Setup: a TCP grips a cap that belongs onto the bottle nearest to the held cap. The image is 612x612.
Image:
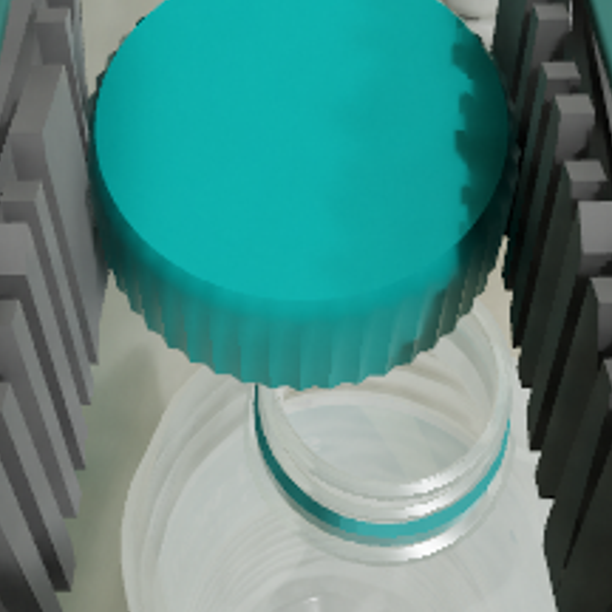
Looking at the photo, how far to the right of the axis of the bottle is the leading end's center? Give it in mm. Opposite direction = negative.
-9.0
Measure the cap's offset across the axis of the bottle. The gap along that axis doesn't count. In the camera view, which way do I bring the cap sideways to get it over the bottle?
To the right
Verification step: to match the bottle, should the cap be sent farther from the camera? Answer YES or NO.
YES
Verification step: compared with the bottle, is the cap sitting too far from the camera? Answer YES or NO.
NO
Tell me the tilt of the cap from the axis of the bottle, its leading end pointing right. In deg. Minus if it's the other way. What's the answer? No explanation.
0
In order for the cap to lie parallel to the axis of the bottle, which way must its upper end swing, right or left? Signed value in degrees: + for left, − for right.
0
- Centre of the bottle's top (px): (386, 368)
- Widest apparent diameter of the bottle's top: 258 px
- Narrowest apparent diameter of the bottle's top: 236 px
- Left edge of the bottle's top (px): (258, 357)
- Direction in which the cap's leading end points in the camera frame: [0.02, 0.57, 0.82]
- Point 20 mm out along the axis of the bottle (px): (398, 289)
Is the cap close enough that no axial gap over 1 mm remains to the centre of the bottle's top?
No
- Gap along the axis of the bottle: 42.1 mm
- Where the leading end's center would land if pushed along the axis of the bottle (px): (301, 391)
